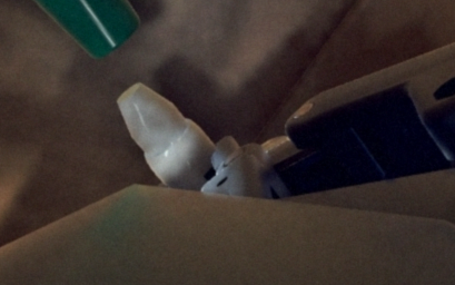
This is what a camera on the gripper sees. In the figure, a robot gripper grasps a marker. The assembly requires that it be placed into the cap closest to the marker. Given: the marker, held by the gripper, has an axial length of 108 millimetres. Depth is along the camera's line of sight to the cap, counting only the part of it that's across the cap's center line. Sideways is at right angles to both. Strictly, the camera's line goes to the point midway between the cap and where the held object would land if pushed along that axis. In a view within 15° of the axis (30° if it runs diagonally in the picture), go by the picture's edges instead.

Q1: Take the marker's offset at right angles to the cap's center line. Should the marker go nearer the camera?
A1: No
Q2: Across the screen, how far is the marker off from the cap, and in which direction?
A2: 6.8 mm to the left
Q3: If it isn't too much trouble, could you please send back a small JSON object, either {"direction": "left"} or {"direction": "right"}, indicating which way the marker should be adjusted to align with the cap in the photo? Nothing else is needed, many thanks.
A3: {"direction": "right"}
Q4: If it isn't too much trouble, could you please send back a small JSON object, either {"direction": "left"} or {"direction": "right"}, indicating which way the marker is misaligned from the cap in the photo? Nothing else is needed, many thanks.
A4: {"direction": "left"}
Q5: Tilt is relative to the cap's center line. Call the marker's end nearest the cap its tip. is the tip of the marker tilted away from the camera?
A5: yes
